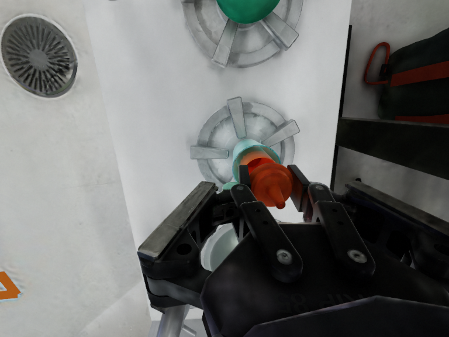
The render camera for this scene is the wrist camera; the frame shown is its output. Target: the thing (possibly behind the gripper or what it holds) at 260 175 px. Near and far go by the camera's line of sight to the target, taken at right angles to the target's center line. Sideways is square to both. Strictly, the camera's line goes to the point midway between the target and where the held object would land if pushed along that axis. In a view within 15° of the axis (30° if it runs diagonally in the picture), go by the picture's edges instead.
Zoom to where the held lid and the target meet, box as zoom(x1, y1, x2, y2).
zoom(210, 110, 320, 220)
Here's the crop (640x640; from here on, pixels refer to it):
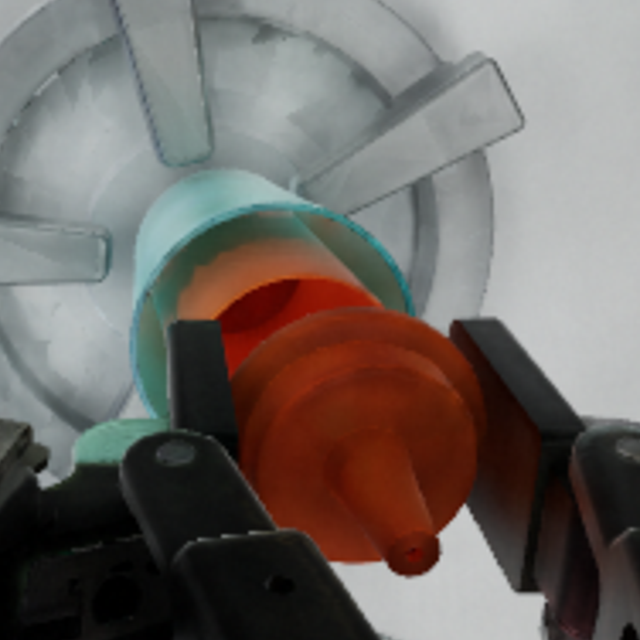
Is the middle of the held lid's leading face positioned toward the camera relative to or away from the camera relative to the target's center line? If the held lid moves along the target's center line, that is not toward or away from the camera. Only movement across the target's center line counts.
Toward
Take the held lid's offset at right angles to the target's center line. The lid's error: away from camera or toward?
Toward the camera.
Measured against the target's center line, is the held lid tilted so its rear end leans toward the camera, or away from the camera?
Away
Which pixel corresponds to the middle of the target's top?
(297, 383)
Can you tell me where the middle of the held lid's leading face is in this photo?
(346, 431)
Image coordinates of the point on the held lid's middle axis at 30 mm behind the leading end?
(414, 555)
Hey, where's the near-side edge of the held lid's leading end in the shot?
(284, 325)
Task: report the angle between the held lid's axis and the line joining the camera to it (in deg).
30°
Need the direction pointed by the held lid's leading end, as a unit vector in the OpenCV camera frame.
[-0.04, -0.38, 0.93]
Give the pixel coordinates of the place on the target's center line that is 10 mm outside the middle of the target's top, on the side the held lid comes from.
(310, 405)
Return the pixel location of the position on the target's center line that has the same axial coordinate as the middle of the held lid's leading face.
(336, 451)
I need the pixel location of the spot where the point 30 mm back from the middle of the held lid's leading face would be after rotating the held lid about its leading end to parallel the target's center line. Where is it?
(410, 535)
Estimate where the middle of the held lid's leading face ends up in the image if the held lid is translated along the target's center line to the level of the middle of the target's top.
(306, 365)
